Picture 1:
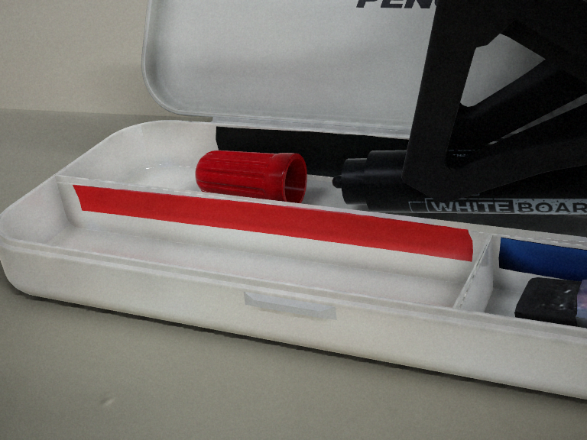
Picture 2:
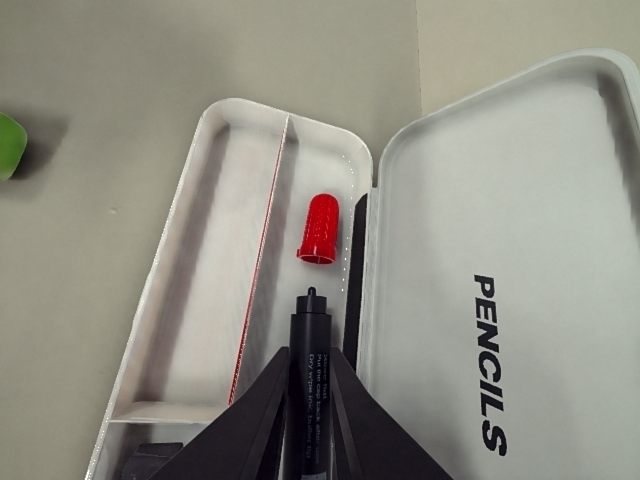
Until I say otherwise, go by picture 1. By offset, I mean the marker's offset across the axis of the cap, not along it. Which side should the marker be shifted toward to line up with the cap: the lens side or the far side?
the far side
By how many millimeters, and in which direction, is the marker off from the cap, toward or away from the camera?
2 mm toward the camera
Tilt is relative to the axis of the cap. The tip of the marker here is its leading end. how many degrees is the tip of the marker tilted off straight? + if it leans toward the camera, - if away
+3.3°
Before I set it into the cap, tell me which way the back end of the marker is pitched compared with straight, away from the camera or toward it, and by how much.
Away from the camera by 3.3°
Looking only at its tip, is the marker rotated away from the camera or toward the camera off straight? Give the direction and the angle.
Toward the camera, 3.3°
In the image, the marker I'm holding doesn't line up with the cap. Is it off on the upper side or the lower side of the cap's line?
upper
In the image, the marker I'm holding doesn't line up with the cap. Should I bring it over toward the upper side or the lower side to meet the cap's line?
lower
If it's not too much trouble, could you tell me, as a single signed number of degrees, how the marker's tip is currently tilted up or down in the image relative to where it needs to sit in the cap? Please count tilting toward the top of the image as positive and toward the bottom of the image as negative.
-5.9°
